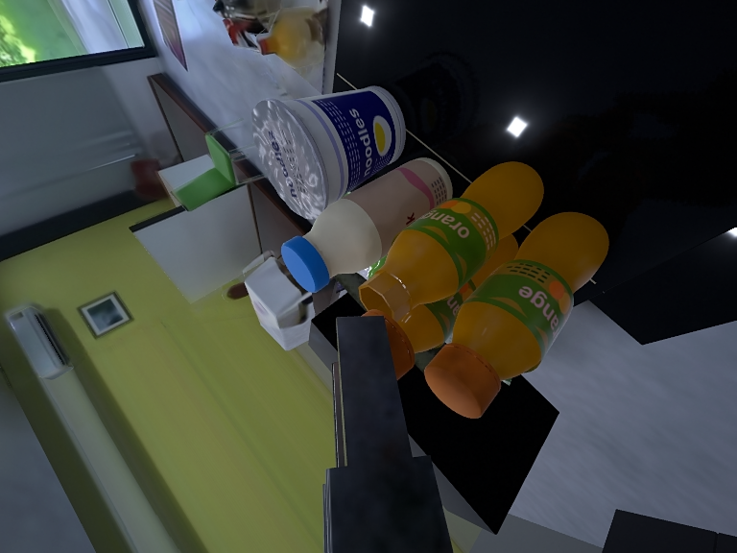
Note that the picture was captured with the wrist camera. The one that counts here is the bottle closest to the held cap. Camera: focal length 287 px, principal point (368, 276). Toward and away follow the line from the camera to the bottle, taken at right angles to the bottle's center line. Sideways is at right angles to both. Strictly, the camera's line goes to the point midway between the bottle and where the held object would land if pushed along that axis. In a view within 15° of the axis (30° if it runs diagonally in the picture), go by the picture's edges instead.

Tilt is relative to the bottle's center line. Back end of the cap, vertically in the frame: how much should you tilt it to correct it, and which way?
6°, down
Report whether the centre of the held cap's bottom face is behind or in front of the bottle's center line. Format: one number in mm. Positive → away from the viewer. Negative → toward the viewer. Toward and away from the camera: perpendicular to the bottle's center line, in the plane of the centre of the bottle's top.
-9.1
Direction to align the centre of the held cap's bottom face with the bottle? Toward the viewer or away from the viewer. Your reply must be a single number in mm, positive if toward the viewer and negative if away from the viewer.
-9.1
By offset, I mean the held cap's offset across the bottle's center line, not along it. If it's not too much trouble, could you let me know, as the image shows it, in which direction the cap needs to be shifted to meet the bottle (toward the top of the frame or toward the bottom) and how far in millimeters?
Toward the top of the frame, 16.5 mm
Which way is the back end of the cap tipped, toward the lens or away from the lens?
Toward the lens
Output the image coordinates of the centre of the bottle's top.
(375, 305)
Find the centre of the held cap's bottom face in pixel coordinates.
(389, 339)
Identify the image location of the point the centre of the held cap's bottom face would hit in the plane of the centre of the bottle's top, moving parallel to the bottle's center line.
(403, 325)
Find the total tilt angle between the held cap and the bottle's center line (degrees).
7
